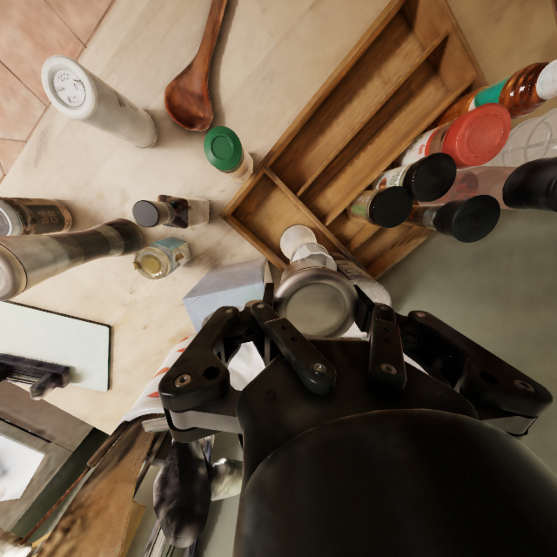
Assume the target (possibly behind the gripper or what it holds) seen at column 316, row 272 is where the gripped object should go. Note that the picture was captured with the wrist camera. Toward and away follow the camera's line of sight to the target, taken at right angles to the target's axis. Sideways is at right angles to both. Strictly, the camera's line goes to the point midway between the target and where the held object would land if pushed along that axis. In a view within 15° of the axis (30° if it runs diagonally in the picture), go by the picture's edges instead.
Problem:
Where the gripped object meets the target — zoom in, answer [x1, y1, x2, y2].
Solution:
[230, 220, 350, 340]
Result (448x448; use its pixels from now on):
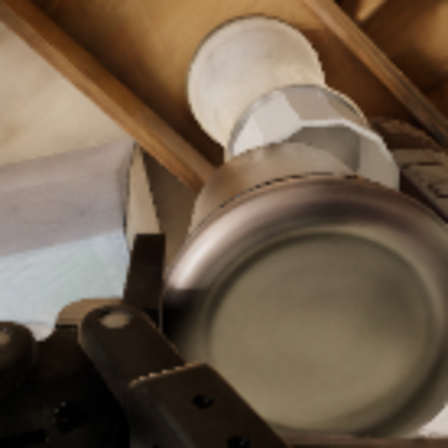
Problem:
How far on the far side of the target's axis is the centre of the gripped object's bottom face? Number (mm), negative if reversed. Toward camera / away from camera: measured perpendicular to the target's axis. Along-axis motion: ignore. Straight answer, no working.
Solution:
1
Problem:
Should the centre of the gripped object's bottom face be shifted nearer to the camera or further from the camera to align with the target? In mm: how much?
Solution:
1 mm nearer
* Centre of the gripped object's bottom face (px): (280, 226)
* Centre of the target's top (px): (322, 194)
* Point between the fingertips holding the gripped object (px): (295, 264)
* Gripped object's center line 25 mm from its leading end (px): (293, 264)
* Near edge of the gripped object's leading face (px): (240, 151)
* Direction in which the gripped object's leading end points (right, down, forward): [0.00, -0.35, 0.94]
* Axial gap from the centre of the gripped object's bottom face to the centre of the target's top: 4 mm
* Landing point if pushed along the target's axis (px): (278, 221)
